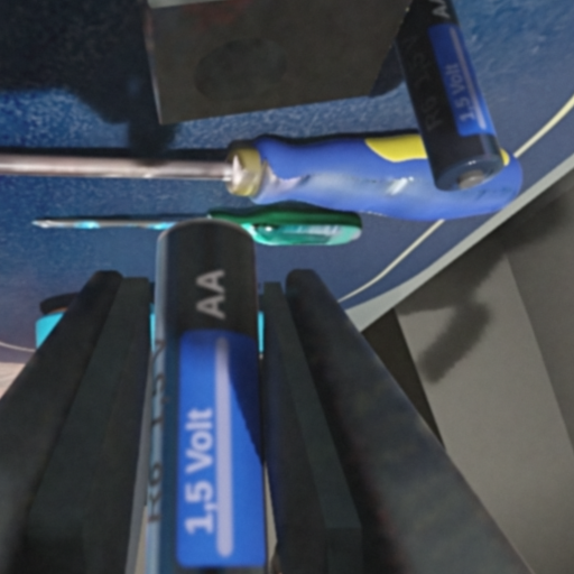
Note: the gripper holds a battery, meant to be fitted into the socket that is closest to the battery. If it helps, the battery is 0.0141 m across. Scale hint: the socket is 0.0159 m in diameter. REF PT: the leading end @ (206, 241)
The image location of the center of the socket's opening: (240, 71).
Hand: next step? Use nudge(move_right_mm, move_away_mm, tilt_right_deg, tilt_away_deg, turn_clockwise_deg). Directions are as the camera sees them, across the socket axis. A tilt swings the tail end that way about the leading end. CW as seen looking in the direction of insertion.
nudge(10.5, 5.2, 9, 10, 0)
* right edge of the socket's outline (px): (288, 60)
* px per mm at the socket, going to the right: 6.1
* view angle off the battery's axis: 60 degrees
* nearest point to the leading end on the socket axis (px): (279, 238)
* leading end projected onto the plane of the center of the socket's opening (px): (172, 66)
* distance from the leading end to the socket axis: 11.8 mm
